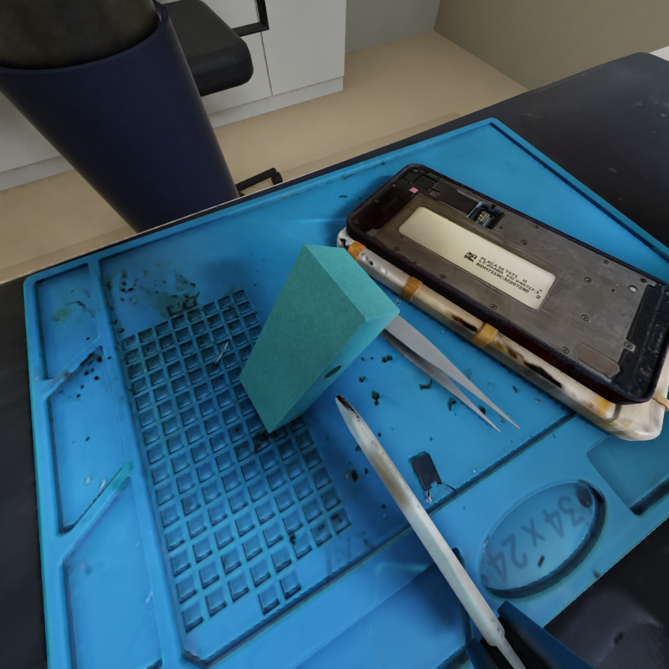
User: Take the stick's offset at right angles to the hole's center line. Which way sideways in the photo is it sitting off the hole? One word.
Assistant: left
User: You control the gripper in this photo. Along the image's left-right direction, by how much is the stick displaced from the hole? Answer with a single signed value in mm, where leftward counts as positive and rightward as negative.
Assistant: +3.4 mm
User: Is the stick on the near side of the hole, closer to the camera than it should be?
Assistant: No
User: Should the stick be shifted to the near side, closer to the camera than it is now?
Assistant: Yes
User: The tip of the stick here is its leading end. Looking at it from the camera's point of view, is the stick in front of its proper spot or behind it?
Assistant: behind
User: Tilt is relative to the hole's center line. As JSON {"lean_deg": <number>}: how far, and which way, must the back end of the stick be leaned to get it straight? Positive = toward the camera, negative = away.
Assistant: {"lean_deg": 7}
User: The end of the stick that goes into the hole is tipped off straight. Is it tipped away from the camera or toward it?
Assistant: toward
